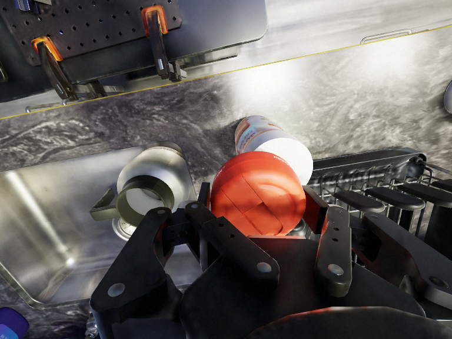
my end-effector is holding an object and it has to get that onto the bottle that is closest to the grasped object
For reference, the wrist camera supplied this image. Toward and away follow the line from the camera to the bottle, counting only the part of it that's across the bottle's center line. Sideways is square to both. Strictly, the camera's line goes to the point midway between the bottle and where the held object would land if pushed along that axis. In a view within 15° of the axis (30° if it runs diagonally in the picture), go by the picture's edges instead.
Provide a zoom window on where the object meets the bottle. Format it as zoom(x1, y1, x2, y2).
zoom(170, 110, 350, 290)
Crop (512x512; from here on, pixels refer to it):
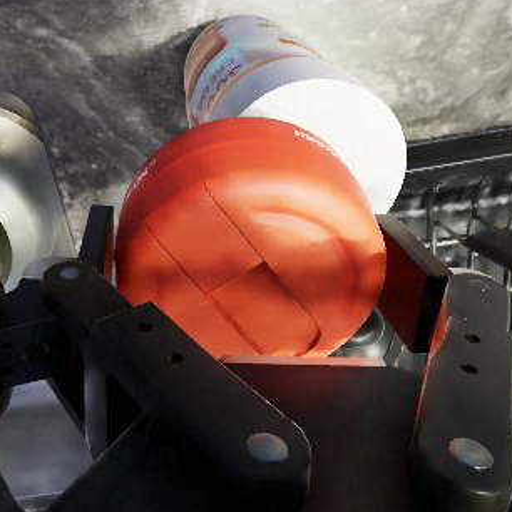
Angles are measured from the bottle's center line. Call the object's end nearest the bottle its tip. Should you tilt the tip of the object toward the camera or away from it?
away
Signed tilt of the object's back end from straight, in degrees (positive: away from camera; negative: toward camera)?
+6°
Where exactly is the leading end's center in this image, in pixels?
(236, 225)
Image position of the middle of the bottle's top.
(307, 176)
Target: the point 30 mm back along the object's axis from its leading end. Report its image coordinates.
(251, 291)
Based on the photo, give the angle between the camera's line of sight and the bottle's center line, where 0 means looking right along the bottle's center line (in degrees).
29°
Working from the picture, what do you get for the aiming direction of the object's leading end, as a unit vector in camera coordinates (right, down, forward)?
[-0.01, -0.49, 0.87]
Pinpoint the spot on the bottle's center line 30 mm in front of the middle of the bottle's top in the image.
(335, 218)
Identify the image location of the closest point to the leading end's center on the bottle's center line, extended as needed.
(324, 201)
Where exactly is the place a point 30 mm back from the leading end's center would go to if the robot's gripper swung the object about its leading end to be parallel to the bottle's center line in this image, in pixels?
(253, 281)
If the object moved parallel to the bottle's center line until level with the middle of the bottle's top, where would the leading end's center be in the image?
(227, 198)
